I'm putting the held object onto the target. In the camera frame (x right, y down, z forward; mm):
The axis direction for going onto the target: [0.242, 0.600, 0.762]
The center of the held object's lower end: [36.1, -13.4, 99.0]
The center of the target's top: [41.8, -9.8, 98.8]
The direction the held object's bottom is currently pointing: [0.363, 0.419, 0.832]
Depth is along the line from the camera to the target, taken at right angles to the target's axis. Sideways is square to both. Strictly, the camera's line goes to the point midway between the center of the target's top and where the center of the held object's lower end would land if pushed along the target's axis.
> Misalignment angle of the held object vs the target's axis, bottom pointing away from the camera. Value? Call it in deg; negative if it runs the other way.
12.4
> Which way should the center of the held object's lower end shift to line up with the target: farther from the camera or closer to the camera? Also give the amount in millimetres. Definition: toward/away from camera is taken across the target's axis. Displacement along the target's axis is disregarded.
1.4 mm closer
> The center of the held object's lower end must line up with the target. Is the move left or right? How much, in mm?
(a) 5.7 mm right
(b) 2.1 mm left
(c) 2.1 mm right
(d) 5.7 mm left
a
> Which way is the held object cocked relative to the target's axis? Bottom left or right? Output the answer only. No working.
right
